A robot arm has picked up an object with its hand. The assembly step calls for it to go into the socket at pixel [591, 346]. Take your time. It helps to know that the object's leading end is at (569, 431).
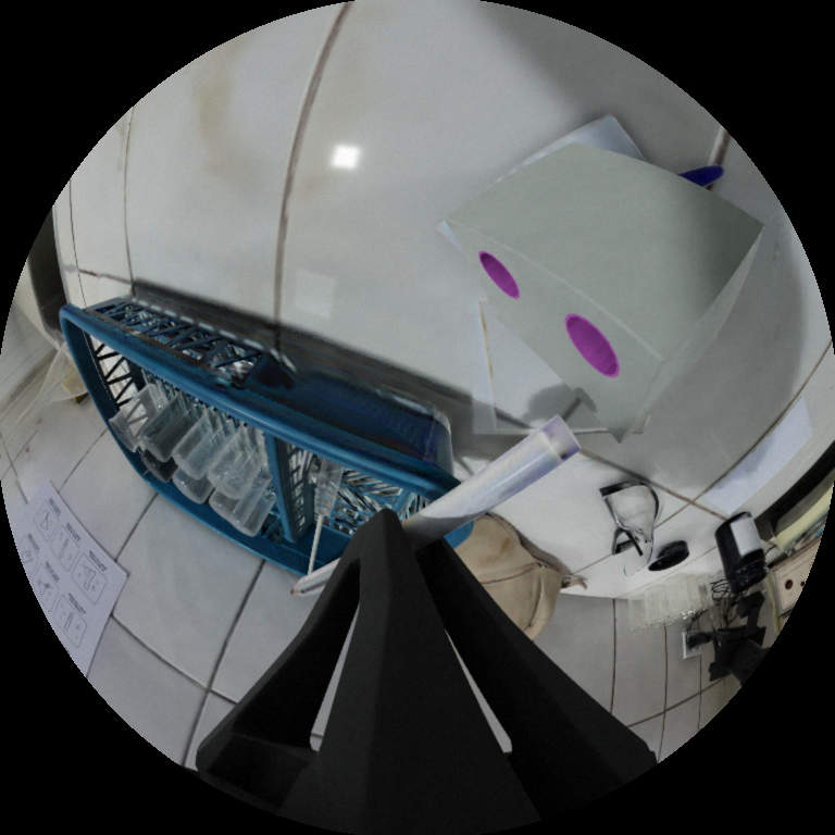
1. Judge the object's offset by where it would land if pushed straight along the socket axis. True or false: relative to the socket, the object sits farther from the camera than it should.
True
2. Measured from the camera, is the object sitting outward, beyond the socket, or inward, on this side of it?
Outward
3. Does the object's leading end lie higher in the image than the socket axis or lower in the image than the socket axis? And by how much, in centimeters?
Lower, 0.89 cm
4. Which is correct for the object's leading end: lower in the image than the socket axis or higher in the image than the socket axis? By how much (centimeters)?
Lower, 0.89 cm
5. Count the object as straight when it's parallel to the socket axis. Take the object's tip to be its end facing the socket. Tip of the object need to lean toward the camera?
No
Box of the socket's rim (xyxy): [567, 316, 617, 375]
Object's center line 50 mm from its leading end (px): (395, 543)
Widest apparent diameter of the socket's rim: 72 px
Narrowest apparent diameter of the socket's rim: 27 px
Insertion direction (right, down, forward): [0.76, -0.62, -0.21]
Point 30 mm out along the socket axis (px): (459, 454)
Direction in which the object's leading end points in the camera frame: [0.66, -0.60, -0.45]
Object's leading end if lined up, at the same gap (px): (542, 388)
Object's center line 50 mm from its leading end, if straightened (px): (370, 568)
